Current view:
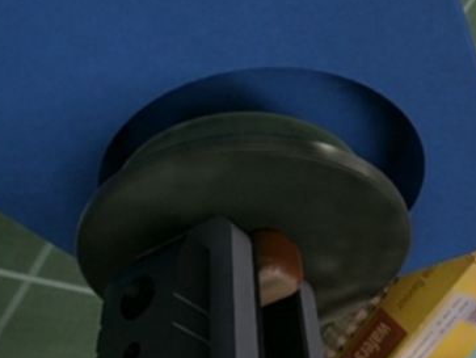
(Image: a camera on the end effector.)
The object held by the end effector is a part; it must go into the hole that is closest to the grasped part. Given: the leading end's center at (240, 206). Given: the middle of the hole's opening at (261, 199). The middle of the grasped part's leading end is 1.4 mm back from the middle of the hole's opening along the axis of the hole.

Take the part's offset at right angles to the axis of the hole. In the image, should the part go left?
No
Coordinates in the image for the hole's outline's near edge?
(253, 67)
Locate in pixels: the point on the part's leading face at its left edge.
(117, 216)
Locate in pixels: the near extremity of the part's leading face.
(230, 110)
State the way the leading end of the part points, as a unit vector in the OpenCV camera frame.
[-0.04, -0.77, 0.64]
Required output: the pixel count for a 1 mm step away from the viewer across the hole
3.2
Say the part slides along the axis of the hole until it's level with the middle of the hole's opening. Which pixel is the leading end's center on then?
(240, 201)
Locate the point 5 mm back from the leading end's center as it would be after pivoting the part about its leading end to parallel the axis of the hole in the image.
(241, 226)
